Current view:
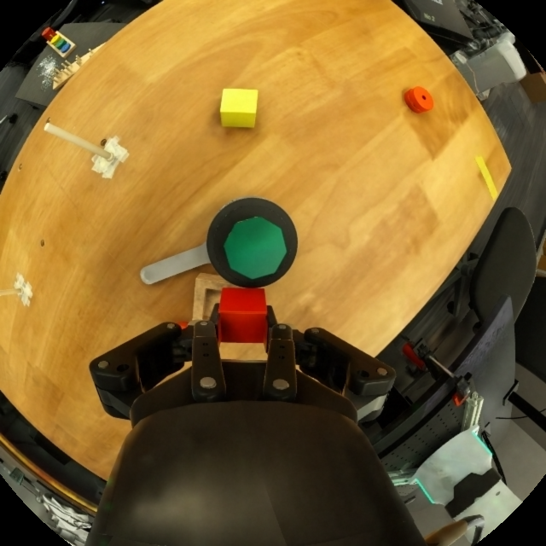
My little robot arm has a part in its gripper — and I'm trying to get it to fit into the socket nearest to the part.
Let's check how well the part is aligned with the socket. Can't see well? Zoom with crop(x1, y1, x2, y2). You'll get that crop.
crop(170, 200, 330, 360)
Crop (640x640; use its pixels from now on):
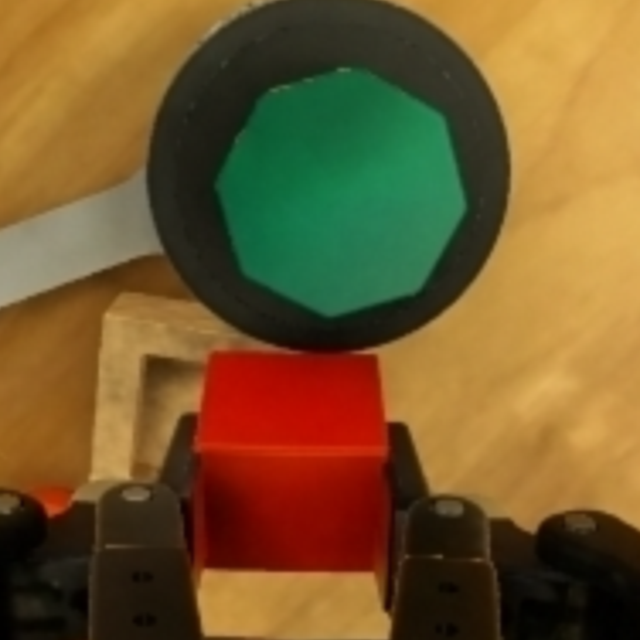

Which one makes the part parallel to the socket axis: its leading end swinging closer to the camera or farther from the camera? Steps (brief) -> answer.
If it were straight, the part would be seen about 21° from end-on
It's seen about 33° from end-on
Its rear end leans 33 - 21 = 12° farther from the camera, so its leading end points closer to the camera
So: Farther

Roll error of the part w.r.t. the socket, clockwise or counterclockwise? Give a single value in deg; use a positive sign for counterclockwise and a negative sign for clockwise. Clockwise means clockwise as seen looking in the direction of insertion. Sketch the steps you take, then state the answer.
Across its leading end, its midline runs from (210, 409) to (375, 412)
Matched to the socket, that would run from (211, 399) to (374, 421)
So it's rolled about 8° counterclockwise
So: 8

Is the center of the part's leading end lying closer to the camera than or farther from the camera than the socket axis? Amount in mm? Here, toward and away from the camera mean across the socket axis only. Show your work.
Leading end at (293, 411), socket at (210, 429)
Gap along the axis ≈ 40.7 mm
Pushed straight in, it lands at (294, 352)
Its miss has a component of 88.6 px closer to the camera
Scale that way ≈ 3.83 px/mm
Offset = 88.6 / 3.83 = 23.1 mm
So: Closer, 23.1 mm

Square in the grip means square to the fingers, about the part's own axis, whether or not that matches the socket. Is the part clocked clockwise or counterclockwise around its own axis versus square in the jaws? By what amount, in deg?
Counterclockwise, 2°

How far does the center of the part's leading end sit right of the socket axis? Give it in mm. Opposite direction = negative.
17.6

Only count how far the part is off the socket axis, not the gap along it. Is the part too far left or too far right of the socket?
right

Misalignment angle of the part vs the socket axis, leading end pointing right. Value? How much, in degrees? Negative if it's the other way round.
-2

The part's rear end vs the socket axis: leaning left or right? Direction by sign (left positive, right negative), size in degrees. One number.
-2

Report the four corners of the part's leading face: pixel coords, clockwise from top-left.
(208, 347), (379, 350), (372, 469), (213, 466)

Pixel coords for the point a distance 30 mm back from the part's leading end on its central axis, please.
(292, 504)

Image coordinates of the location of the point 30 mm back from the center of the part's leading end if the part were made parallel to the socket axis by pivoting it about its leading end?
(292, 472)
